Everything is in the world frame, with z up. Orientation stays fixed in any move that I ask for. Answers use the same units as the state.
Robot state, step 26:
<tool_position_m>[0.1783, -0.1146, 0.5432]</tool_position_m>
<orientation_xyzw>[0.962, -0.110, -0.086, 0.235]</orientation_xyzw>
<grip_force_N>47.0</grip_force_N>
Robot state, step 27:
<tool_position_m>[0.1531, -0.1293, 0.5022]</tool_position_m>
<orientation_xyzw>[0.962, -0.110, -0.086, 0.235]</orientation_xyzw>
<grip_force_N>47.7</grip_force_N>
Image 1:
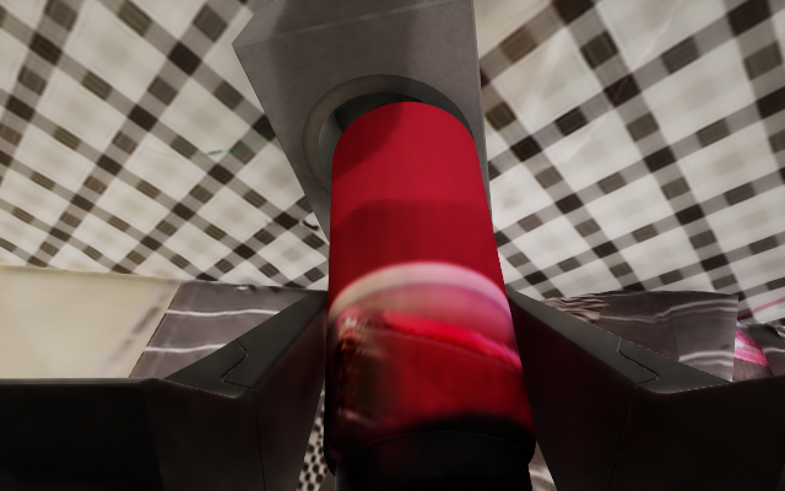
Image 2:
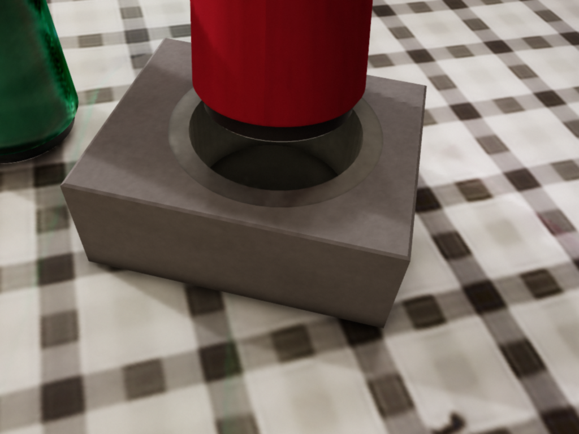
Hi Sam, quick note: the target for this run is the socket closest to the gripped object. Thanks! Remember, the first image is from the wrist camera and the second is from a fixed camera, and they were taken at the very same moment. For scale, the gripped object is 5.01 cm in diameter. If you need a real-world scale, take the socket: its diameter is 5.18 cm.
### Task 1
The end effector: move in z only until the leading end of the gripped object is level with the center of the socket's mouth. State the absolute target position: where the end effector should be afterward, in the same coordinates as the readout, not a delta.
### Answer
[0.1531, -0.1293, 0.4983]
